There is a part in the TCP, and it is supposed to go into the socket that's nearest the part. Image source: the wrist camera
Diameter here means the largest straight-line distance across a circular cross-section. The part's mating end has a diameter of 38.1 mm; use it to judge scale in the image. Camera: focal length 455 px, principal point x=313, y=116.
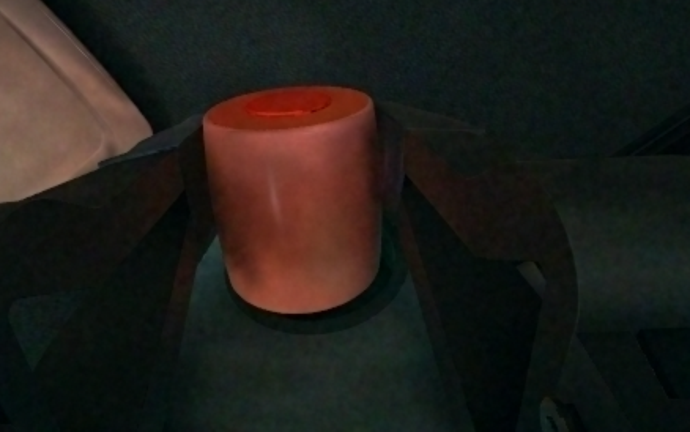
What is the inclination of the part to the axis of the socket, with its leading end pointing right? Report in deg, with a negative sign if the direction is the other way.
-1

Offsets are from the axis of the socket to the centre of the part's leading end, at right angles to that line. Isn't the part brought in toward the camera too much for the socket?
Yes

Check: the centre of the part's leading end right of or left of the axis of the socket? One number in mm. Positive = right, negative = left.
-3

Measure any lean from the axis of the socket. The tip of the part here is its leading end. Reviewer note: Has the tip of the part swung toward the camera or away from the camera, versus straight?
The tip has swung 10° toward the camera.

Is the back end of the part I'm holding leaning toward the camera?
No.

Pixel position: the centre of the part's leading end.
x=304, y=263

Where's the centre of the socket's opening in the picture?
x=316, y=254

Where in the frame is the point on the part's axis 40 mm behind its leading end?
x=288, y=103

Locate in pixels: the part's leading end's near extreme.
x=310, y=315

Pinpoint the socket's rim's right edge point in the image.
x=393, y=243

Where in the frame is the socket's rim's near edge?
x=325, y=320

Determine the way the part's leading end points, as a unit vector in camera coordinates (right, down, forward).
[0.08, 0.96, 0.28]

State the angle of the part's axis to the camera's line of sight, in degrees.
56°

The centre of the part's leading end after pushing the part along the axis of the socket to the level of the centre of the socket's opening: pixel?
x=307, y=280

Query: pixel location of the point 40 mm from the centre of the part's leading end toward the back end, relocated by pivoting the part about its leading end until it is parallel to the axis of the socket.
x=285, y=115
